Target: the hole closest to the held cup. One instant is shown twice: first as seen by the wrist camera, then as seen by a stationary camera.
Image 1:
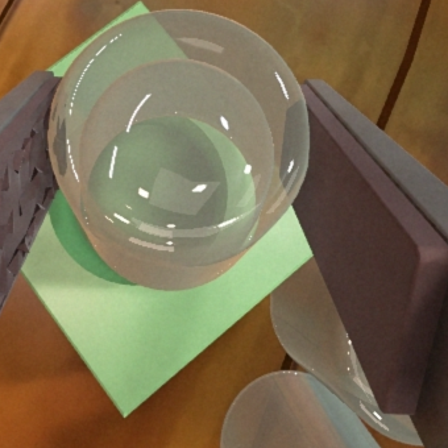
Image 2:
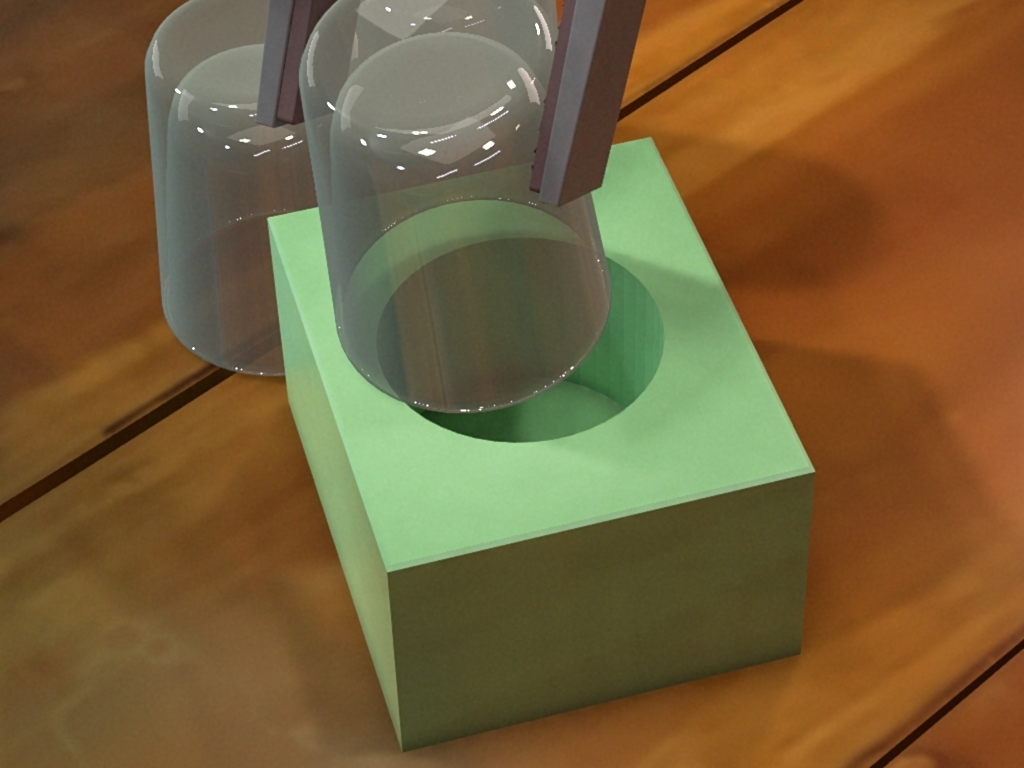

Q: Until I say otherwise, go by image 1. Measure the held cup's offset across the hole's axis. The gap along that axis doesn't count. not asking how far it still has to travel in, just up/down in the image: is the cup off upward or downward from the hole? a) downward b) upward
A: a
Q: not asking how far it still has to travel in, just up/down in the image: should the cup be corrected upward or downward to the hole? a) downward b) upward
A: b
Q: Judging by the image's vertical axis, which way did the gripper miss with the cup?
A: Down
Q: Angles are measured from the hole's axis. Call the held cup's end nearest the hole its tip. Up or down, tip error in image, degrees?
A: Down 9°
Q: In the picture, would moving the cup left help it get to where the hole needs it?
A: Yes
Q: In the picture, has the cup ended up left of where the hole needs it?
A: No
